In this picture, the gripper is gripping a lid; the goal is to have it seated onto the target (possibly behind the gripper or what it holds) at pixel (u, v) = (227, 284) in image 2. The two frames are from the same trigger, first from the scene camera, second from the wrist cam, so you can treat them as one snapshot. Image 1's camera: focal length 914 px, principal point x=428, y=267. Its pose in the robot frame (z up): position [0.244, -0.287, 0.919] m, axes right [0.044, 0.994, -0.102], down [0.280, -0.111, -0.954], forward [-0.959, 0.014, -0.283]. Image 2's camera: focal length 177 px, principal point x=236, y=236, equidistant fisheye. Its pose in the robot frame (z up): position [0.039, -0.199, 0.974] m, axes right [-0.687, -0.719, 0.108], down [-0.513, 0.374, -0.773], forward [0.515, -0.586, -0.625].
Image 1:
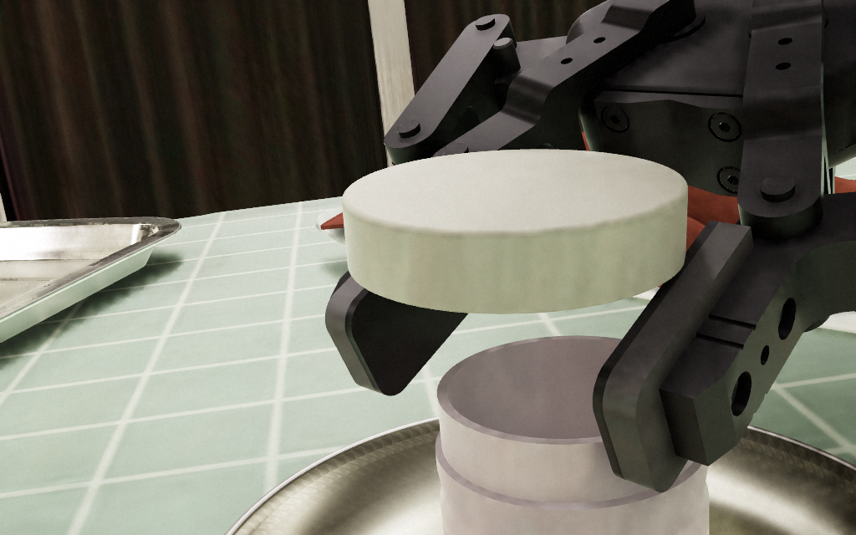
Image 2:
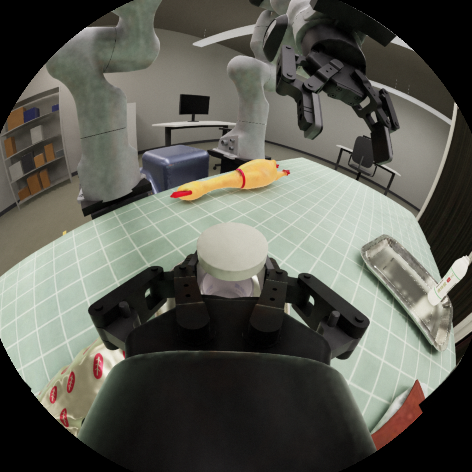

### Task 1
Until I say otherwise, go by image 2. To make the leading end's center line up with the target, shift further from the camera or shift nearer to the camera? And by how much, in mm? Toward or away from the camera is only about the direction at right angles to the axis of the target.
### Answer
Nearer, 10 mm
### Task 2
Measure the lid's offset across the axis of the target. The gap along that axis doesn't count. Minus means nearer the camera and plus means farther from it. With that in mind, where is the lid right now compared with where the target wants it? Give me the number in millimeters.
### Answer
+10 mm
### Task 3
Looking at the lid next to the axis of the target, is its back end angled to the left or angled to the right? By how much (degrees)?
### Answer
Left, 3 deg
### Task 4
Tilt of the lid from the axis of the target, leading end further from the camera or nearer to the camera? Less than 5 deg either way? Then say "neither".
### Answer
neither
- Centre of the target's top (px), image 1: x=565, y=381
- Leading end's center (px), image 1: x=513, y=253
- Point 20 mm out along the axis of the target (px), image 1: x=558, y=272
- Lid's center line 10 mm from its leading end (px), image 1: x=511, y=192
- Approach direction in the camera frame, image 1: [0.10, 0.95, 0.28]
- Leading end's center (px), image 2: x=232, y=253
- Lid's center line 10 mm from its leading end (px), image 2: x=232, y=244
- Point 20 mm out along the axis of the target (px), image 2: x=229, y=268
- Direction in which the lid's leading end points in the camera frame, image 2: [-0.05, 0.77, 0.63]
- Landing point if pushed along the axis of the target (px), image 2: x=229, y=274
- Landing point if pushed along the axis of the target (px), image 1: x=525, y=402
